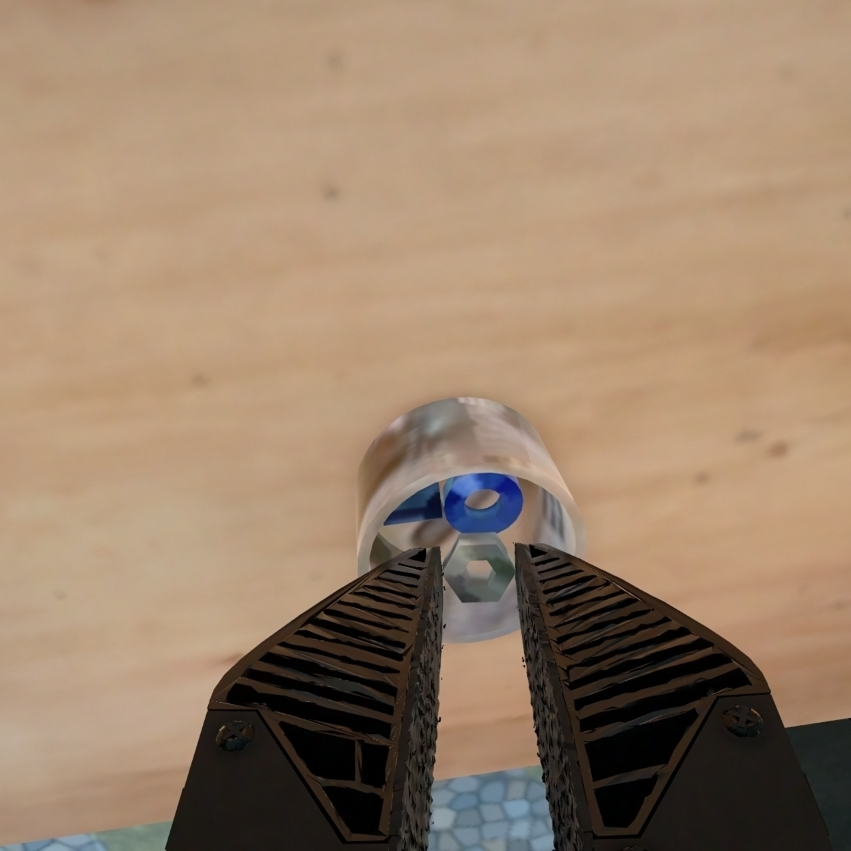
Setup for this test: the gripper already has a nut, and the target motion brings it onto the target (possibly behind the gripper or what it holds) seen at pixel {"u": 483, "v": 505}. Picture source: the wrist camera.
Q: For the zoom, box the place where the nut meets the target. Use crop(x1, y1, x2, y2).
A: crop(370, 420, 550, 600)
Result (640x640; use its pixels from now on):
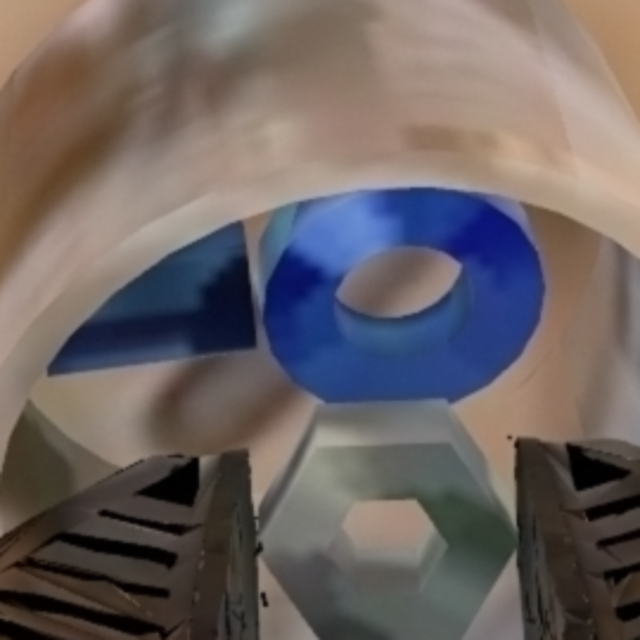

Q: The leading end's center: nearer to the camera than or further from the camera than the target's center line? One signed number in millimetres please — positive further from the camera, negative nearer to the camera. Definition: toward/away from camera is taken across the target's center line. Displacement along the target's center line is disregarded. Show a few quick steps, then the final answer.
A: Leading end at (385, 502), target at (403, 304)
Gap along the axis ≈ 17.2 mm
Pushed straight on, it lands at (344, 300)
Its miss has a component of 16.7 px nearer to the camera
Scale that way ≈ 14.27 px/mm
Offset = 16.7 / 14.27 = 1.2 mm
So: -1.2

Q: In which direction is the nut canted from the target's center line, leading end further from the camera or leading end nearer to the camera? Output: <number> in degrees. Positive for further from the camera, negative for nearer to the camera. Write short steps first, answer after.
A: Leading end at (385, 502)
10 mm back along its center line: (389, 596)
If it were straight, that would be at (412, 637)
The difference has a component of 39.6 px nearer to the camera
At about 15.45 px/mm, that's 39.6 / 15.45 = 2.6 mm
Its rear end leans asin(2.6 / 10) = 15° that way, so its leading end points further from the camera
So: 15
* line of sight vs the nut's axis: 27°
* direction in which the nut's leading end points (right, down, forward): [0.04, -0.31, 0.95]
